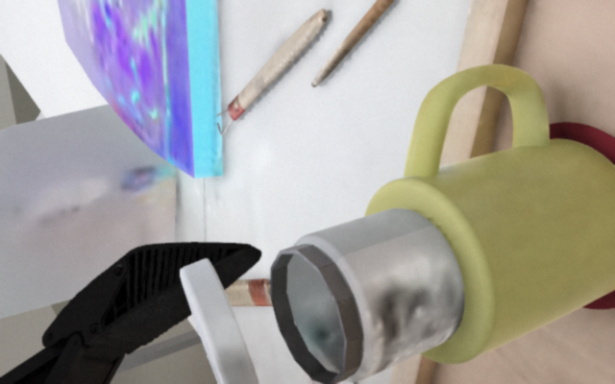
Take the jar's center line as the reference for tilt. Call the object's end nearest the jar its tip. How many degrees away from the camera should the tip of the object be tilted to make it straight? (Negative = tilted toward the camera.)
16°

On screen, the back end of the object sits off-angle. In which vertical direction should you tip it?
Up

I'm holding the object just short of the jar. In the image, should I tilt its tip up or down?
Down

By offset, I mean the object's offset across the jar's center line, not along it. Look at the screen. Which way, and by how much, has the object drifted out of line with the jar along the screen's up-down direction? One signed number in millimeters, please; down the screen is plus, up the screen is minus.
-2.7 mm

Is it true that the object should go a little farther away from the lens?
No

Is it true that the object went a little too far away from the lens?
Yes

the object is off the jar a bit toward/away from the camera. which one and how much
away, 4.6 mm
